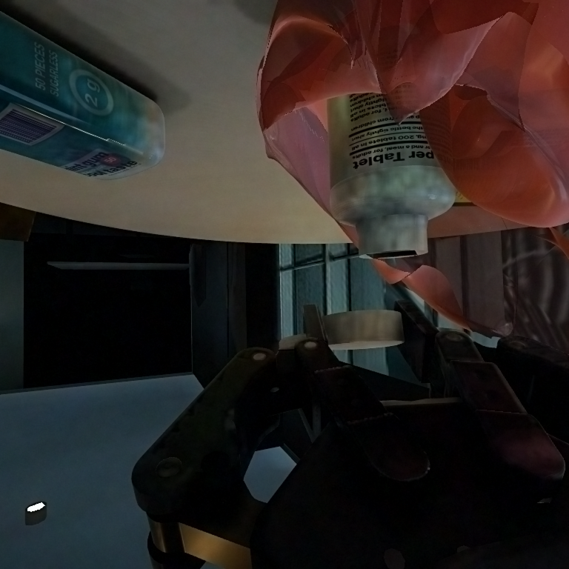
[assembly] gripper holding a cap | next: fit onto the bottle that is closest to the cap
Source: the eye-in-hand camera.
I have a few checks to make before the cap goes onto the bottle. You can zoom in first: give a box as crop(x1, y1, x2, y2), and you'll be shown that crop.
crop(220, 110, 480, 370)
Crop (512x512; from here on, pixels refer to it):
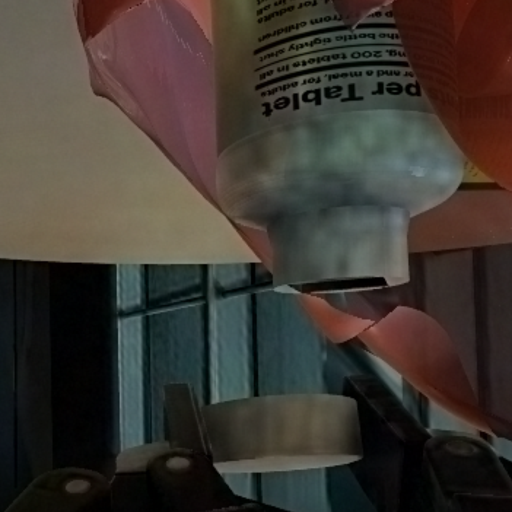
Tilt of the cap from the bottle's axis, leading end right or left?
Left
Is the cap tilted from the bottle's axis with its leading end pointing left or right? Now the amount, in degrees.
Left, 4 degrees
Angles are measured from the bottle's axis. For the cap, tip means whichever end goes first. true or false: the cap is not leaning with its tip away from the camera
false
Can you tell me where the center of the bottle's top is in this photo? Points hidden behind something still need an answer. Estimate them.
x=339, y=285
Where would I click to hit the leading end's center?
x=270, y=410
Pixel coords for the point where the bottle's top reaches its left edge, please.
x=272, y=289
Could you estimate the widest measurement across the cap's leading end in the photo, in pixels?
169 px
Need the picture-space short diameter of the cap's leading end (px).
27 px
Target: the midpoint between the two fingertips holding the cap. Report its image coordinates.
x=265, y=415
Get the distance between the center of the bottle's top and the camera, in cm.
17.1 cm
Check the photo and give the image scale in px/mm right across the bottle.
4.4
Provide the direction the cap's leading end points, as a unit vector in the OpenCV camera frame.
[-0.05, -0.96, 0.27]
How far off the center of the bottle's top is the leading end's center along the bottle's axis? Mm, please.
29.0 mm
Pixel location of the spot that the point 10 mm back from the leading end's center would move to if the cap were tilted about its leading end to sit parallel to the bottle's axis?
x=272, y=452
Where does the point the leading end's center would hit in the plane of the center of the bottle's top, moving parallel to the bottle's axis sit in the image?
x=265, y=288
